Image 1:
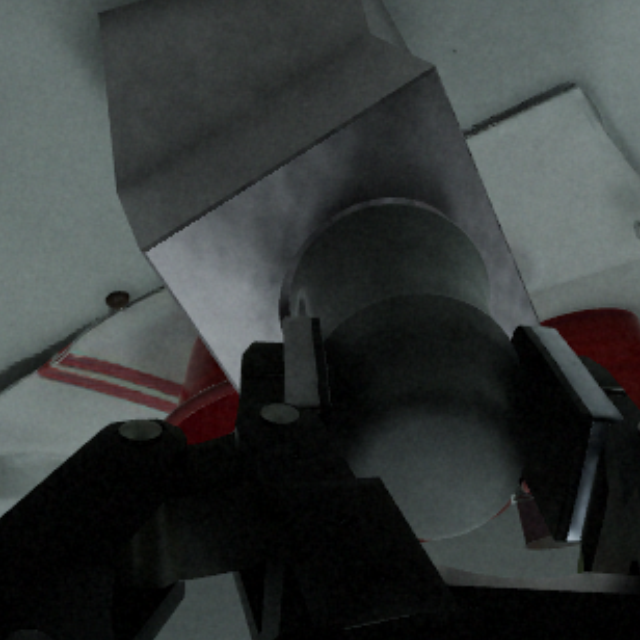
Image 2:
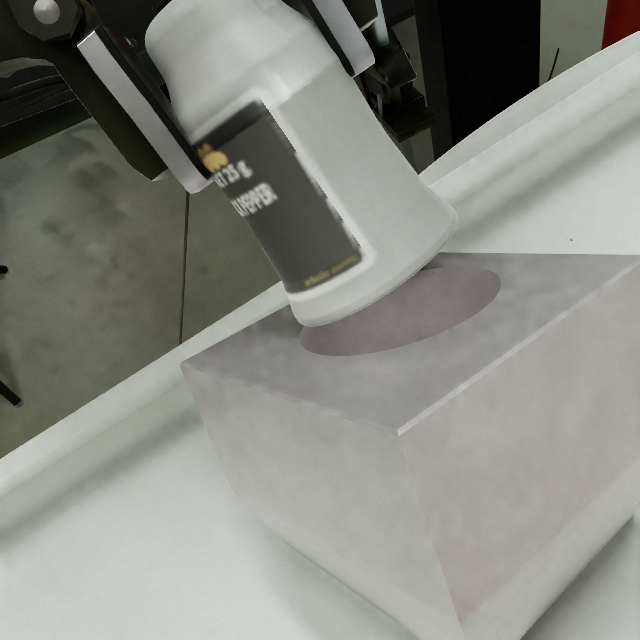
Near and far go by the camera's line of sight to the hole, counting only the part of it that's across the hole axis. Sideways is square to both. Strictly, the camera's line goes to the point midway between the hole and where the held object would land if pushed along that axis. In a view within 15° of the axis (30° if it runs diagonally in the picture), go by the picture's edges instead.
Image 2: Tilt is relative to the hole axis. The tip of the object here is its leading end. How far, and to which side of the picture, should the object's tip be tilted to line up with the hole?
16° to the left

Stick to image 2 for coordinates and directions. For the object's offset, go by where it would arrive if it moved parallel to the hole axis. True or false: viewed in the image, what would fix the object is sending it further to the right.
True

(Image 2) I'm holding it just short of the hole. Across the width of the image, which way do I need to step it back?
To the right.

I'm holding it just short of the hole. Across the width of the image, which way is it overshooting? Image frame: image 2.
To the left.

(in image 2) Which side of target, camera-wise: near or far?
Far.

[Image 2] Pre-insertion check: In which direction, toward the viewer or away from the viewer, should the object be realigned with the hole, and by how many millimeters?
Toward the viewer, 4 mm

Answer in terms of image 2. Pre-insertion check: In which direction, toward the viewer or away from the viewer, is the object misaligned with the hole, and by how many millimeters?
Away from the viewer, 4 mm
